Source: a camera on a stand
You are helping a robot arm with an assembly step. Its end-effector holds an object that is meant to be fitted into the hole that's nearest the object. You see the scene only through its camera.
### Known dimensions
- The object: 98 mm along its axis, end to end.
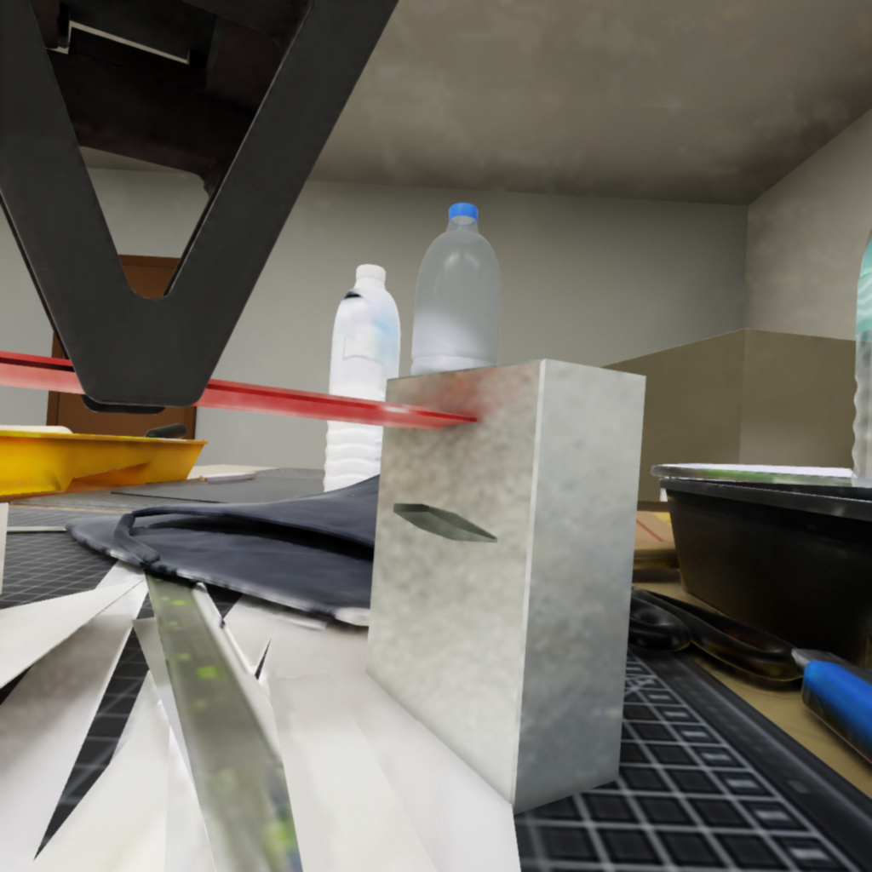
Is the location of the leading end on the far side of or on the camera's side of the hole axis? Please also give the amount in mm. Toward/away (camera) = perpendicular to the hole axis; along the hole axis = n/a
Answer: far side, 6.2 mm

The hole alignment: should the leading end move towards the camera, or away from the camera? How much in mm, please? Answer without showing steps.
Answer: towards, 6.2 mm

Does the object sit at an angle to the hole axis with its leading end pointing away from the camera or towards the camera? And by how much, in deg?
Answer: away, 1°

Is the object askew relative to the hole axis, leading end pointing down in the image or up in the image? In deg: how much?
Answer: down, 1°

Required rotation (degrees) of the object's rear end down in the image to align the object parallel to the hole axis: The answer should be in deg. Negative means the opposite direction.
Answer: +1

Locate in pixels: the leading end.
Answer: [426, 419]

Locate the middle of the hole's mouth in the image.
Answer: [437, 521]

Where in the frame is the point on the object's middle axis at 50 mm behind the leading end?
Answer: [199, 392]

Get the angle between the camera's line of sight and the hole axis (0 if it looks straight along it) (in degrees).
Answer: 59°

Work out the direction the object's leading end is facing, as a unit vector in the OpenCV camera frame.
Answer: [0.85, 0.09, 0.51]

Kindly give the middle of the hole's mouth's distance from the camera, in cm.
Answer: 12.9 cm

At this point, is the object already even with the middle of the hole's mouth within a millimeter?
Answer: yes

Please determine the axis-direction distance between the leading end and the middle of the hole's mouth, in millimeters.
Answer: 0.3 mm

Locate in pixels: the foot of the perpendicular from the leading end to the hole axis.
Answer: [436, 521]

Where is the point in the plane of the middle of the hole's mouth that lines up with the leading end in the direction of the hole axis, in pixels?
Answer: [428, 419]
